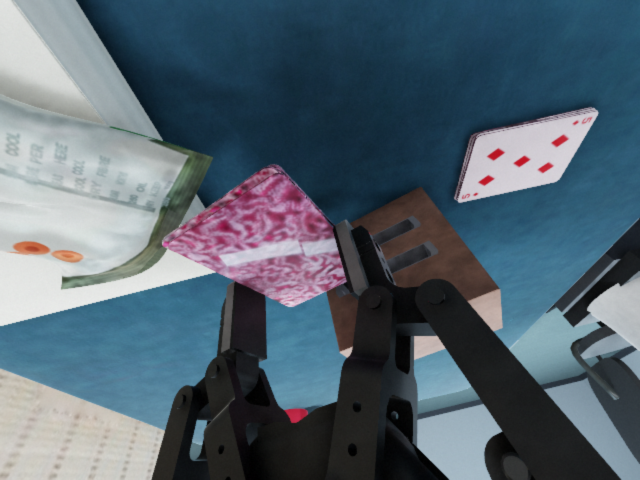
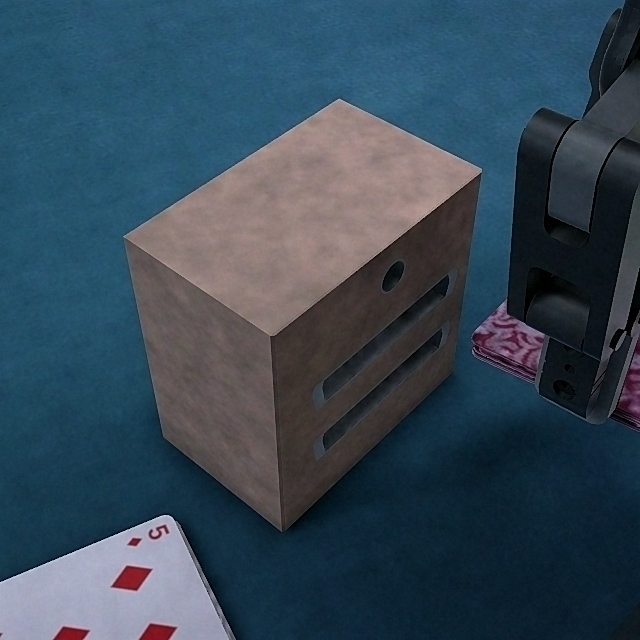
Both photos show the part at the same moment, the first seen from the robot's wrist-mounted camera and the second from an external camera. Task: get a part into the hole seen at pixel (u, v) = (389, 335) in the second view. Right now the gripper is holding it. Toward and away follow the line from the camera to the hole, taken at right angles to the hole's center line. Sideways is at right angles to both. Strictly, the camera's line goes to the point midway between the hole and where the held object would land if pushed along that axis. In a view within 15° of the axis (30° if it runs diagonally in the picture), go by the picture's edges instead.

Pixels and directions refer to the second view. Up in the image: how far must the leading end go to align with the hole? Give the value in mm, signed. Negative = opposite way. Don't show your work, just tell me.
-31.2
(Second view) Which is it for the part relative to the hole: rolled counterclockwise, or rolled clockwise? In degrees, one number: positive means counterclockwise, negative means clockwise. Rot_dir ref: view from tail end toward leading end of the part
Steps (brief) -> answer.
Across its leading end, its midline runs from (514, 302) to (516, 288)
Matched to the hole, that would run from (514, 302) to (515, 288)
So it's rolled about 1° clockwise
=> -1
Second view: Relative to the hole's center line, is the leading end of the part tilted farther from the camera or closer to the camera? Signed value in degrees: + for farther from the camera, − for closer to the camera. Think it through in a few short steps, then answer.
Leading end at (515, 295)
30 mm back along its center line: (603, 331)
If it were straight, that would be at (599, 342)
The difference has a component of 1.1 px closer to the camera
At about 0.8 px/mm, that's 1.1 / 0.8 = 1.4 mm
Its tail end leans asin(1.4 / 30) = 3° that way, so its leading end points farther from the camera
=> 3
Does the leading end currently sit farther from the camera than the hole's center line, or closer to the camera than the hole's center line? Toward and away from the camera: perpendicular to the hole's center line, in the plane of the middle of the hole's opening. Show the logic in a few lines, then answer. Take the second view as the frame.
The second view: leading end at (515, 295), hole at (389, 335)
The first view: leading end at (328, 285), hole at (383, 269)
Let g be the gap along the axis, d the offset away from the second view's camera, and s the offset downward in the second view
s ≈ -31.2 mm
In the second view it looks 27.0 mm out along the axis: 0.92 g + 0.4 d + 0.02 s = 27.0
In the first view it looks -32.7 mm across the axis (right is positive): -0.53 d + 0.85 s = -32.7
Solving: g = 25.0 mm, d = 11.7 mm
=> Farther
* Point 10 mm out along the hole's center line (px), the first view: (378, 262)
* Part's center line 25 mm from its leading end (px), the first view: (306, 270)
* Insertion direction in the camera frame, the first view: [0.48, 0.56, 0.68]
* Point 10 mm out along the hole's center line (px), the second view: (413, 350)
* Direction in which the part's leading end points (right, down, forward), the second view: [-0.78, -0.37, 0.51]
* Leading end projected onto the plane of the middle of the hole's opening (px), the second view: (451, 259)
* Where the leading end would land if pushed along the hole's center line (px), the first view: (345, 302)
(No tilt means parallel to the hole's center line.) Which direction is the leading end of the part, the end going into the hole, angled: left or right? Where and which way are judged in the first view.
right
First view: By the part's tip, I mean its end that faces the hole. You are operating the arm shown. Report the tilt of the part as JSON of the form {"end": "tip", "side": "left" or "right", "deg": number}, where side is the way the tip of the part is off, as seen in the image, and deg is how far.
{"end": "tip", "side": "right", "deg": 5}
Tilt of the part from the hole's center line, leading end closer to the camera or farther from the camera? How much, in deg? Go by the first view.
5 degrees farther
